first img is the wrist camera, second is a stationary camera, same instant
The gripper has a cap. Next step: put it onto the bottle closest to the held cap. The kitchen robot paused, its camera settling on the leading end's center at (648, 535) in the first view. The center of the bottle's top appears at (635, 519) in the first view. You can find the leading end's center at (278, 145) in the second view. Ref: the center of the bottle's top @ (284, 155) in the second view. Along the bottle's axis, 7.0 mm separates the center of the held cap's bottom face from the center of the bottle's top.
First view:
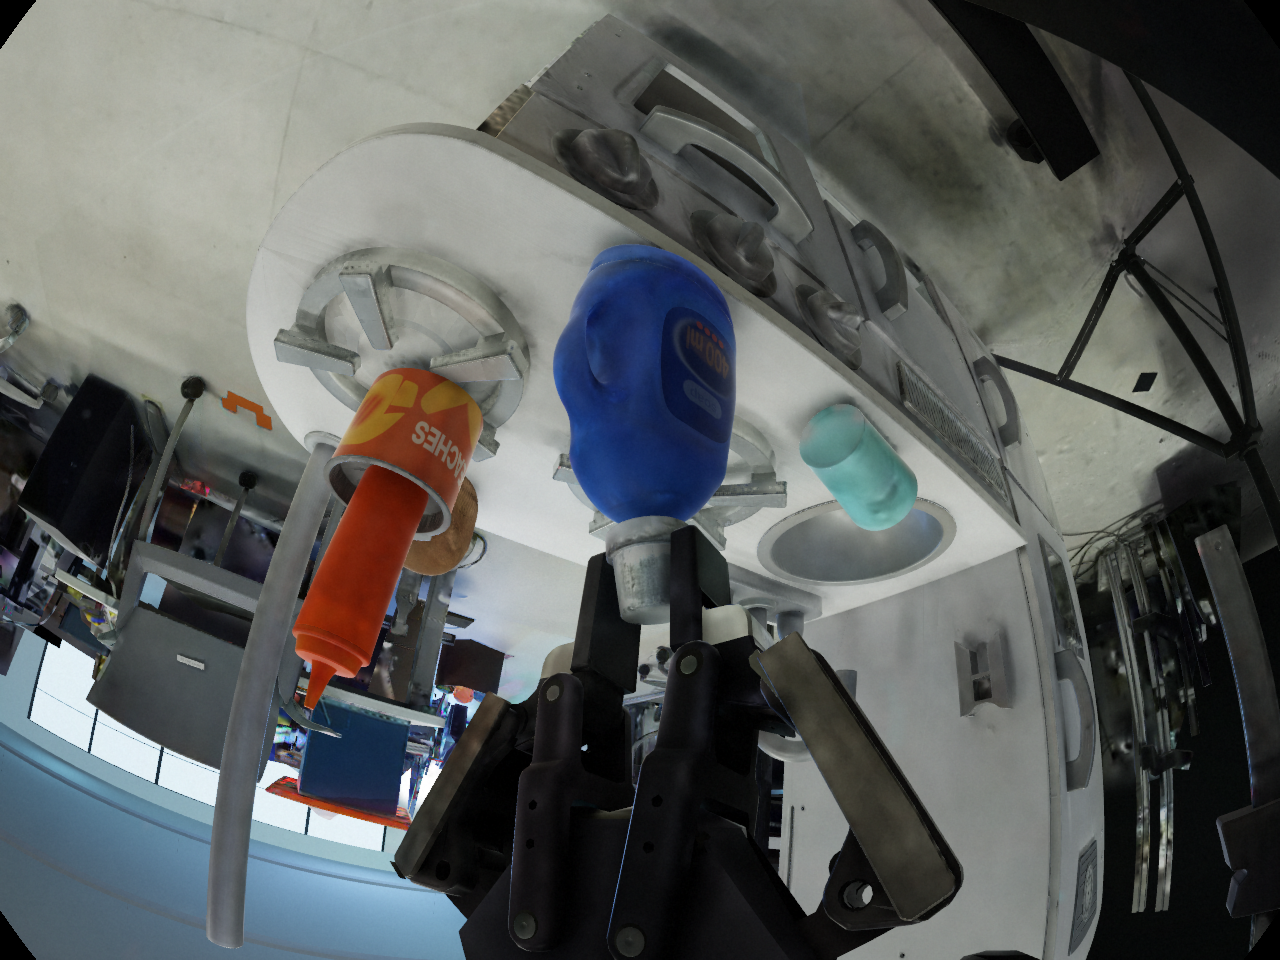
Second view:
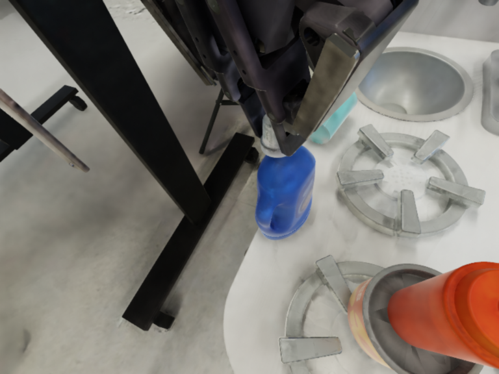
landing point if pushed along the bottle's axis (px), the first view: (650, 514)
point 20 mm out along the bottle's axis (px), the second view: (284, 137)
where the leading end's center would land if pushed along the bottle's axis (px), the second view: (278, 151)
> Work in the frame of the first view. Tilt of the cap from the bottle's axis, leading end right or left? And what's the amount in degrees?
left, 9°
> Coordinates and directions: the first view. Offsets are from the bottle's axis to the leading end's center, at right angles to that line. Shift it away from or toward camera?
Away
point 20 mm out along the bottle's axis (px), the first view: (629, 580)
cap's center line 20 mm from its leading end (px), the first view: (654, 600)
